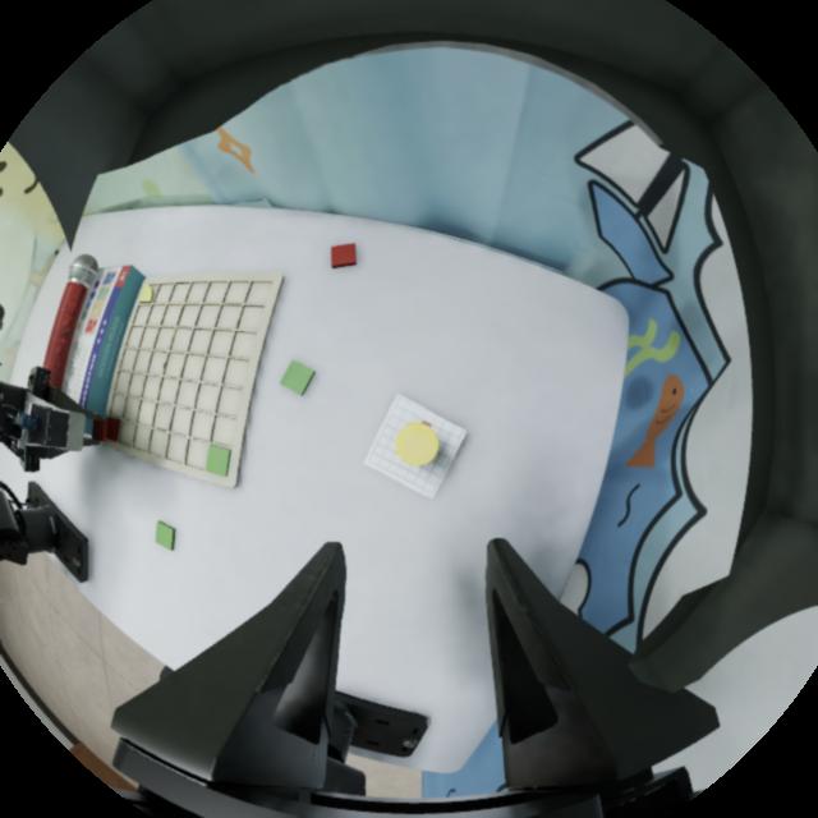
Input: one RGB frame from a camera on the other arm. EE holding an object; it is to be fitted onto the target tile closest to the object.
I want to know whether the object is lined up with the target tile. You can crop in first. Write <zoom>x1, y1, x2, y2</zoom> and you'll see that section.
<zoom>30, 380, 160, 510</zoom>
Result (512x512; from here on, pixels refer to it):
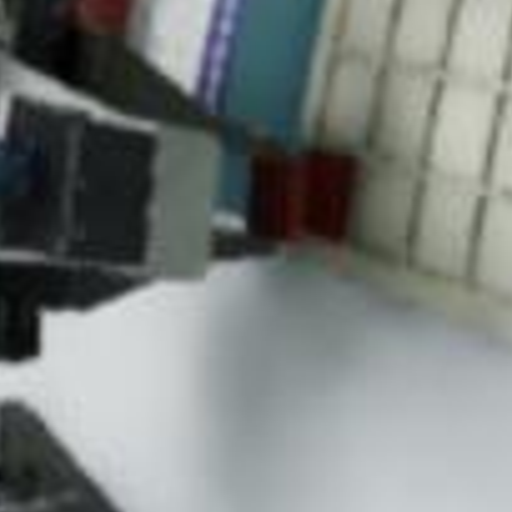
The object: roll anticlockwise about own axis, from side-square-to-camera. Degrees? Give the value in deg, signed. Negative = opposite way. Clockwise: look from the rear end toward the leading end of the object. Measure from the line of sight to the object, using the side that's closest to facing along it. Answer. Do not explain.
0
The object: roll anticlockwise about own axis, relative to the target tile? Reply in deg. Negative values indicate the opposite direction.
5
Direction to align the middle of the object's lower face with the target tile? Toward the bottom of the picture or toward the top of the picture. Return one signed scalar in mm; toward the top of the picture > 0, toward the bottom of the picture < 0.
4
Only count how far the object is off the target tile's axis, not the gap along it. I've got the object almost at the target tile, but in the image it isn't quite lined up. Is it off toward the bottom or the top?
bottom
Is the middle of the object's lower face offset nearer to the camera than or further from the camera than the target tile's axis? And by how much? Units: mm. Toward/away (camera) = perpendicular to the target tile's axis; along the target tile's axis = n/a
Hard to tell from this view: somewhere between 4 mm further and 16 mm further. I'd look again from closer, or from another side.
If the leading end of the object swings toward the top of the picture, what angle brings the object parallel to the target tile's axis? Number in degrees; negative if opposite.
0
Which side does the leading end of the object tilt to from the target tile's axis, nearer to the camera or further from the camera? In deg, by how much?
further, 2 deg
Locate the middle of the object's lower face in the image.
[281, 199]
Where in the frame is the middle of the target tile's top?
[322, 192]
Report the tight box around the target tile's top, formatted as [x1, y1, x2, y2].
[295, 145, 350, 241]
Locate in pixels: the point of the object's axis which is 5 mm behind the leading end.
[270, 197]
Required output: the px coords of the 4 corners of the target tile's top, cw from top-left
[306, 145], [350, 157], [338, 241], [295, 227]
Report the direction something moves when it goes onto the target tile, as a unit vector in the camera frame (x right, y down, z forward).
[0.02, 0.15, 0.99]
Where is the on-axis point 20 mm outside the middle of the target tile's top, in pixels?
[275, 185]
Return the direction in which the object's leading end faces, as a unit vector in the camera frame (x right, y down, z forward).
[-0.01, 0.14, 0.99]
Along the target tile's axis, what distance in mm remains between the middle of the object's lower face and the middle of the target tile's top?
12 mm
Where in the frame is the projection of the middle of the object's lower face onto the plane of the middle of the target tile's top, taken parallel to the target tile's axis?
[308, 203]
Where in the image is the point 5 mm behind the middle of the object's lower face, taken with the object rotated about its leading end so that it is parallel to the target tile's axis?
[269, 197]
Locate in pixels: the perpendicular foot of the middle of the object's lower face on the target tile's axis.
[294, 188]
